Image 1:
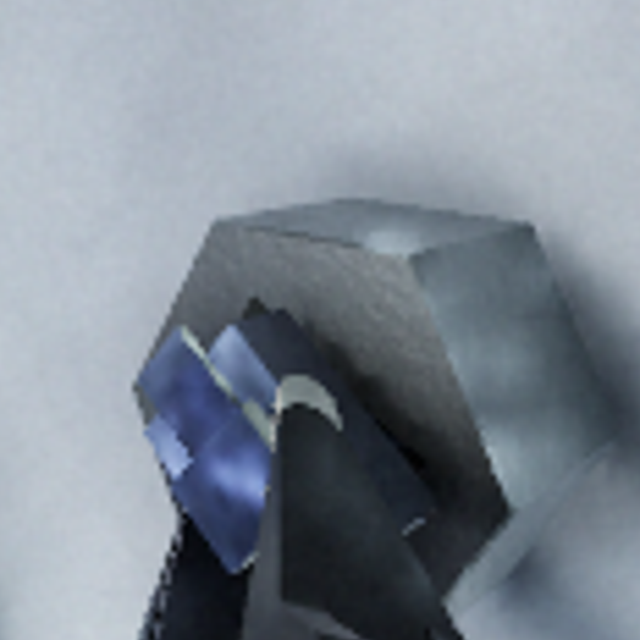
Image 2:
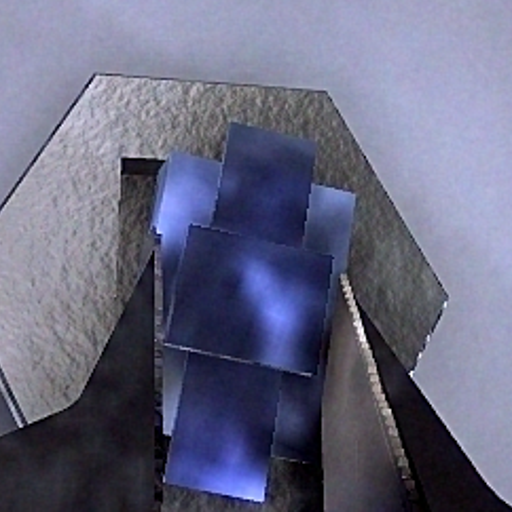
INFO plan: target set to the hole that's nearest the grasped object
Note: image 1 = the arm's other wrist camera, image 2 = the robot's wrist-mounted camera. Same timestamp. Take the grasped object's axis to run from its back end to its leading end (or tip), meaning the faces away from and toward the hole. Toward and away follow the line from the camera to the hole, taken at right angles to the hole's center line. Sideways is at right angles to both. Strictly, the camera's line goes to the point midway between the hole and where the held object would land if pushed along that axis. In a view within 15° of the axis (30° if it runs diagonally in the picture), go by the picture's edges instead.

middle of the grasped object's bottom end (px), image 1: x=309, y=454
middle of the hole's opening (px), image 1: x=295, y=440
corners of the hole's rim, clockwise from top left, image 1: x=253, y=294, x=426, y=464, x=338, y=590, x=186, y=420
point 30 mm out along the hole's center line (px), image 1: x=83, y=536
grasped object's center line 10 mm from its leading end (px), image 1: x=251, y=484
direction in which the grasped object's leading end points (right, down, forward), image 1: [0.57, -0.12, 0.81]
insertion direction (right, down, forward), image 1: [0.59, -0.11, 0.80]
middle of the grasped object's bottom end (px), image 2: x=223, y=311
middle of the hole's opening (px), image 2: x=210, y=286
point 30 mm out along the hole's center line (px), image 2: x=284, y=230
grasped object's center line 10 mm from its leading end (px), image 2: x=246, y=301
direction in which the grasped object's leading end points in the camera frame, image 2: [-0.18, 0.30, 0.94]
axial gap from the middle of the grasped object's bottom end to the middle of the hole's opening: 0.0012 m
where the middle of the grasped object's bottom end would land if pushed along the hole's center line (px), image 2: x=220, y=312
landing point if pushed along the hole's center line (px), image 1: x=316, y=451
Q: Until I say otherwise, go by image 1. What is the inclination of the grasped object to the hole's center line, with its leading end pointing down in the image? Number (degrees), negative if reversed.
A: -1
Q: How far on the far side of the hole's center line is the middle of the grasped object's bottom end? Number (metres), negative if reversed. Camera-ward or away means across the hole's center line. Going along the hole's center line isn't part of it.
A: -0.0022
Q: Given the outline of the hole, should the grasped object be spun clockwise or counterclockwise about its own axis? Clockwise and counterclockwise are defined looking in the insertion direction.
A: counterclockwise
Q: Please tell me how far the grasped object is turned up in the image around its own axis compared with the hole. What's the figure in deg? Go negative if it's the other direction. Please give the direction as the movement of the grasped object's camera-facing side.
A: -9
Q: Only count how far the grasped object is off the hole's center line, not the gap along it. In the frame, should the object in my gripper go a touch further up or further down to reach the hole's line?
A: up
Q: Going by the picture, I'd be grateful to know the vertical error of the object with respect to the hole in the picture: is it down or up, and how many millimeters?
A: Down, 1.9 mm
